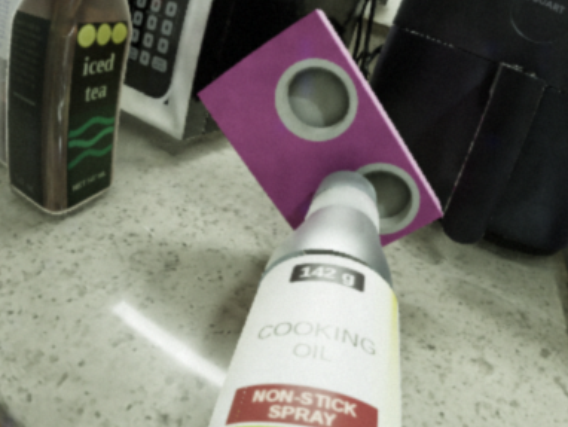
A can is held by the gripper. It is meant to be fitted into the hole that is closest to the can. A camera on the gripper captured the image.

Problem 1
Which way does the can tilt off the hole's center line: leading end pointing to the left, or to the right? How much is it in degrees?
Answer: 0.0°
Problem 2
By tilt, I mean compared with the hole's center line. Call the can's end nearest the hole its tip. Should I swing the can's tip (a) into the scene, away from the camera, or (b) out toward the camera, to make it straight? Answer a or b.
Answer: a
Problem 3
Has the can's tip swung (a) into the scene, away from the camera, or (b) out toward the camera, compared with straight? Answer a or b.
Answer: b
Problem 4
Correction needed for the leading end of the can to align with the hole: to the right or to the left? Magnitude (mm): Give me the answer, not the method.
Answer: 19 mm right
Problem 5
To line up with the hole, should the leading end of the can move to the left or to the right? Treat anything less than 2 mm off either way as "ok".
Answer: Right
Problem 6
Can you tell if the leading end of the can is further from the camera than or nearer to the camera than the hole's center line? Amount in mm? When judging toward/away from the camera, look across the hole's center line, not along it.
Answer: 3 mm nearer
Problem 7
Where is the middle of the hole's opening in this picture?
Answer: x=380, y=200
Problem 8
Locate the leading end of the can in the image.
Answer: x=346, y=197
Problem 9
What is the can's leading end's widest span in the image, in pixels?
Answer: 60
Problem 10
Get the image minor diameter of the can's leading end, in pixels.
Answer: 52
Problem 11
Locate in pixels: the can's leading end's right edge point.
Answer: x=376, y=200
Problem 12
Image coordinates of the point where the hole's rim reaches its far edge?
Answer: x=377, y=228
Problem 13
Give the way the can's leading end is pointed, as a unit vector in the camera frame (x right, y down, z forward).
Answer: [0.01, -0.42, 0.91]
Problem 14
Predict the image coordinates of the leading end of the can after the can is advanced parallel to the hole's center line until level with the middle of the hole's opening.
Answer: x=347, y=191
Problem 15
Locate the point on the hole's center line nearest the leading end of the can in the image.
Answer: x=380, y=206
